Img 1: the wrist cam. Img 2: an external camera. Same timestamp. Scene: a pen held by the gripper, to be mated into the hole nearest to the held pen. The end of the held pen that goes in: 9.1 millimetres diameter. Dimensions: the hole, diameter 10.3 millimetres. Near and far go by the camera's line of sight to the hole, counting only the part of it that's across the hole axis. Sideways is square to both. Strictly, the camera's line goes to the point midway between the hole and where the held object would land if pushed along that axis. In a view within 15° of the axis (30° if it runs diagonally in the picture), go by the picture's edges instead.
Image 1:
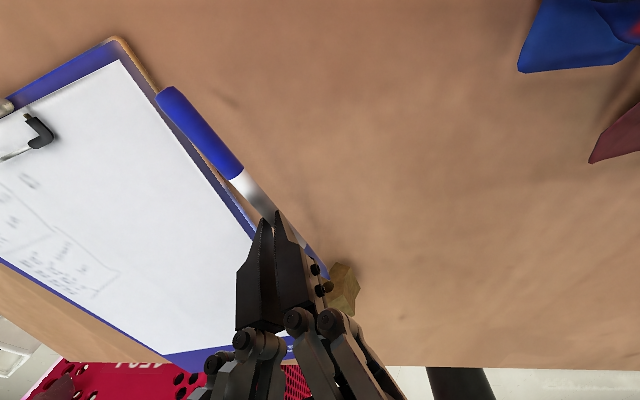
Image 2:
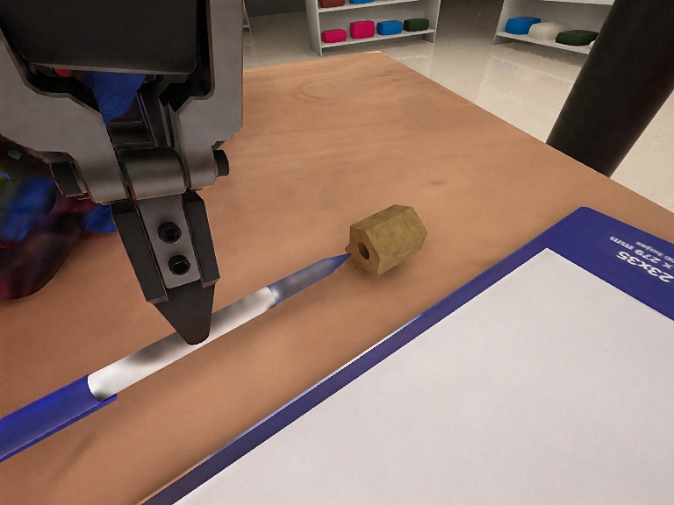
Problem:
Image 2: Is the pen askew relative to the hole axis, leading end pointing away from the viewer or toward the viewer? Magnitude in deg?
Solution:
away, 8 degrees
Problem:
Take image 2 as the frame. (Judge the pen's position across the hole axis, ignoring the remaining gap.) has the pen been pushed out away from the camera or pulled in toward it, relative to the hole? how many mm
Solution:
pushed out away from the camera, 4.0 mm
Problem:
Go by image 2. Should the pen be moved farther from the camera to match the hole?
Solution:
No
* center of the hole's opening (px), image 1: (327, 287)
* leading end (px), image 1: (329, 279)
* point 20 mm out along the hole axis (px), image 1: (318, 271)
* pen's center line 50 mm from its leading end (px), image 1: (298, 243)
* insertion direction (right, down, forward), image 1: [0.36, 0.76, 0.55]
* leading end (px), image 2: (350, 254)
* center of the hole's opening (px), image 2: (363, 250)
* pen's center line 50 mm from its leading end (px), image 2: (265, 298)
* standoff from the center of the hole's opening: 5.7 mm
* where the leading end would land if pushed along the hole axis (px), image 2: (359, 249)
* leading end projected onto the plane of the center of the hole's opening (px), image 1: (332, 283)
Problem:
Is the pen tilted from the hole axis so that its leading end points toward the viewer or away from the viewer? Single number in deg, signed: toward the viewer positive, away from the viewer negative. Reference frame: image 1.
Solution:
-3
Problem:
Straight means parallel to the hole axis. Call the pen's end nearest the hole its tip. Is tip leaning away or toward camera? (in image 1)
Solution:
away
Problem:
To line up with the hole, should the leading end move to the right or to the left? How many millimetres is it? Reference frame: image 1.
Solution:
left, 4.2 mm
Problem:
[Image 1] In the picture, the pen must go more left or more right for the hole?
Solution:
More left
